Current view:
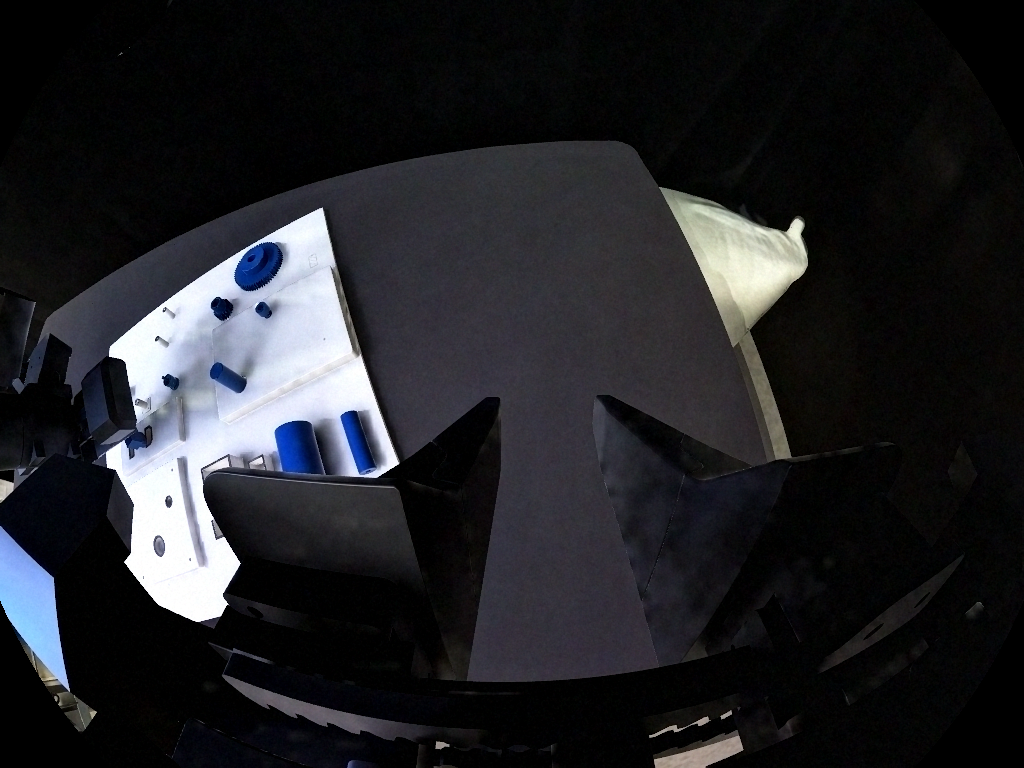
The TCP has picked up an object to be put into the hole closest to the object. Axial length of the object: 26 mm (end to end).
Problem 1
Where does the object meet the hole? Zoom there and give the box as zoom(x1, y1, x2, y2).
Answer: zoom(90, 390, 190, 490)
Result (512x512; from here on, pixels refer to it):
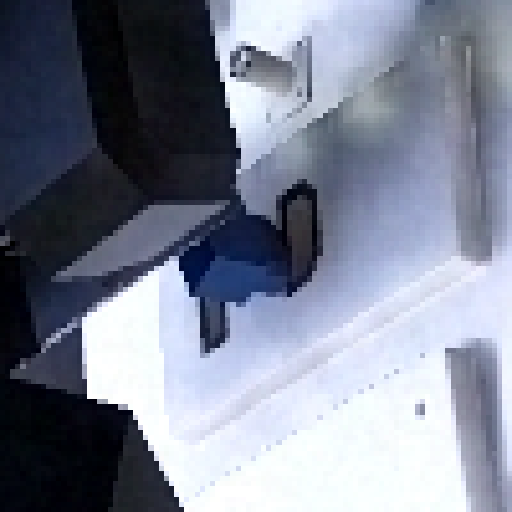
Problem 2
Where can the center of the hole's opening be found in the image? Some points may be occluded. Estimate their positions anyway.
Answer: [299, 235]
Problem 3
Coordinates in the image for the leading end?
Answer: [273, 253]
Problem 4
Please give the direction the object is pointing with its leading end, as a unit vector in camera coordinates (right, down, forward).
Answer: [-0.06, 0.24, 0.97]
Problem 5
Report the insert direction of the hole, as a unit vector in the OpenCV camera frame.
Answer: [0.01, 0.34, 0.94]
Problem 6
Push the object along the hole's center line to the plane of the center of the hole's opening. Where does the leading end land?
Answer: [288, 259]
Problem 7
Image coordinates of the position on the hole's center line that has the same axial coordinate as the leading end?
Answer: [284, 229]
